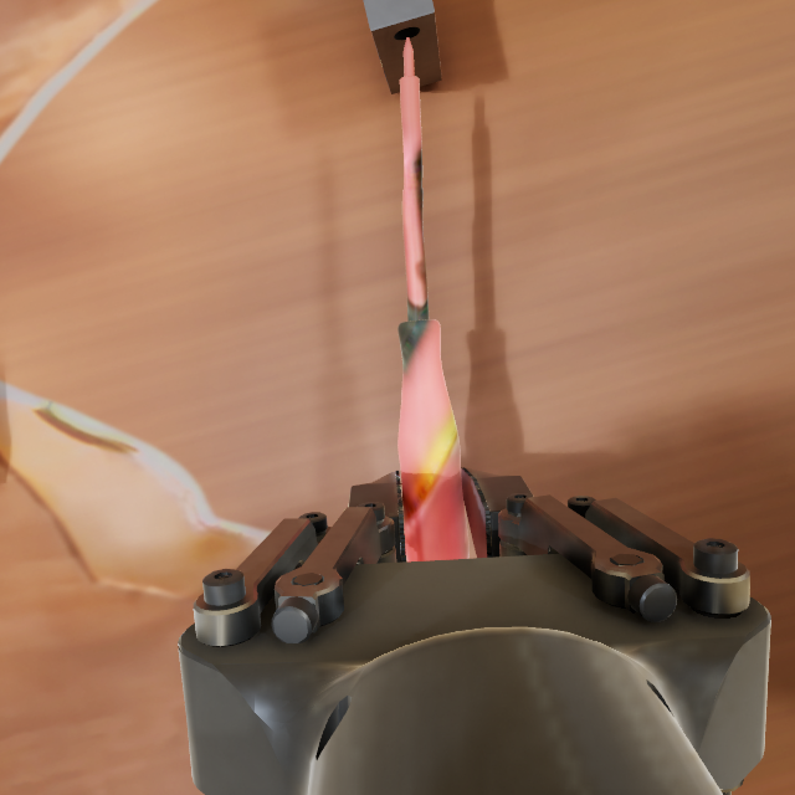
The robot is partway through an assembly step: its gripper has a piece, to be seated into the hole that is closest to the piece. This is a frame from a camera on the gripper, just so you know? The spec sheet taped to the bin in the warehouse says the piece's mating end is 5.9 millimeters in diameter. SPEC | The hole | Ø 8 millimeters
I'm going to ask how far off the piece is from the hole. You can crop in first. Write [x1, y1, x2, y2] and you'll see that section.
[350, 0, 480, 130]
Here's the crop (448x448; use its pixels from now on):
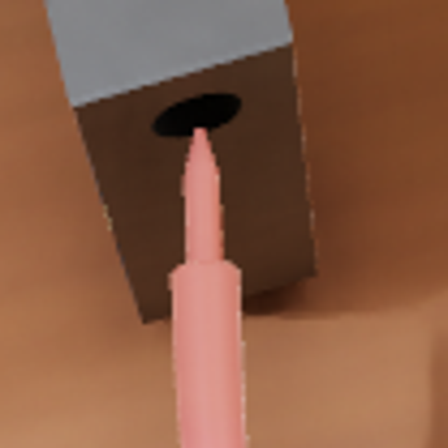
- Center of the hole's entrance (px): (196, 115)
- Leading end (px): (199, 129)
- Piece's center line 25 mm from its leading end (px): (217, 427)
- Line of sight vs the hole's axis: 68°
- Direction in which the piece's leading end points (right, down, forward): [-0.06, -1.00, -0.06]
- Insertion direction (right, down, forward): [-0.24, -0.97, -0.05]
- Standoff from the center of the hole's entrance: 2.6 mm
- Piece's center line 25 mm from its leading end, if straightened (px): (268, 419)
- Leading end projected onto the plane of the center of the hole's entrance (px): (192, 99)
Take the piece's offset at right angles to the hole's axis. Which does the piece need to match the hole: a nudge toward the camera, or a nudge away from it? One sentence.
It needs a nudge away from the camera.
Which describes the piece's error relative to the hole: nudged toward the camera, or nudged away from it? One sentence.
It's nudged toward the camera.
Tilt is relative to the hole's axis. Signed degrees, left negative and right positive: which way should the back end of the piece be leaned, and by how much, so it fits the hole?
+10°
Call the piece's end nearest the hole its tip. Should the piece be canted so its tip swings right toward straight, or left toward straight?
Left
